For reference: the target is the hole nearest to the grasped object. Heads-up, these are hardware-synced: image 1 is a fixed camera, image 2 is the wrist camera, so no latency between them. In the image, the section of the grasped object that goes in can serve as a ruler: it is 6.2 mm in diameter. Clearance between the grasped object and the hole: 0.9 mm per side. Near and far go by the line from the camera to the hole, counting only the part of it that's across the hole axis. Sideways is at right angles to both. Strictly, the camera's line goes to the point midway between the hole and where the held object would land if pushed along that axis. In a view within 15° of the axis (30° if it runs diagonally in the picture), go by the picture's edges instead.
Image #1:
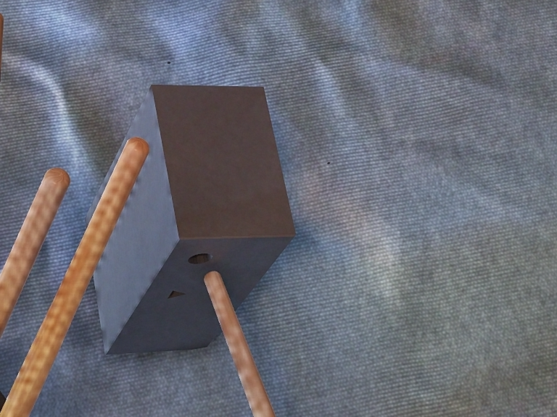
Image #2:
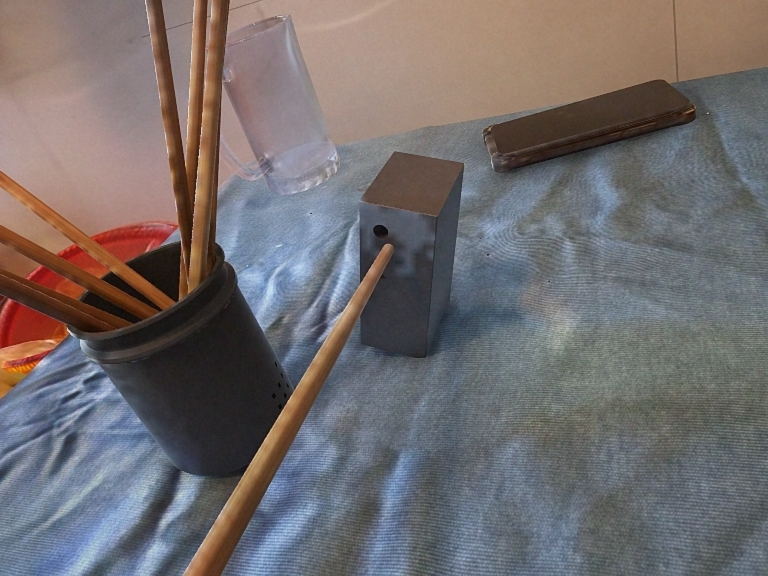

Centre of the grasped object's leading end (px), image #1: [211, 274]
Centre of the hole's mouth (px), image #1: [200, 258]
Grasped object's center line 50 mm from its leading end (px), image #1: [260, 403]
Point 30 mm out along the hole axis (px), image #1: [216, 344]
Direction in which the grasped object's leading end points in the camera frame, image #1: [-0.33, -0.78, 0.53]
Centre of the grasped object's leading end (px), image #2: [389, 247]
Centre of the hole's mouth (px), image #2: [380, 231]
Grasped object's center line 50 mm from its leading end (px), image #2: [363, 293]
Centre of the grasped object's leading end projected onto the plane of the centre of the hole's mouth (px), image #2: [390, 245]
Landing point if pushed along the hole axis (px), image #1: [209, 267]
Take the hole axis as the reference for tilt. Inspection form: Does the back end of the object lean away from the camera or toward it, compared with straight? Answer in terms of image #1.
The back end leans 8.8° toward the camera.
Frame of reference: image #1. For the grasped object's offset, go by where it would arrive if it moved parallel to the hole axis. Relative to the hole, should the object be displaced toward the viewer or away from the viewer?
Toward the viewer
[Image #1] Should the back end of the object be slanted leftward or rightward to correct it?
It should be slanted leftward.
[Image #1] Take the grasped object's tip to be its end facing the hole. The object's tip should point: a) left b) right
b
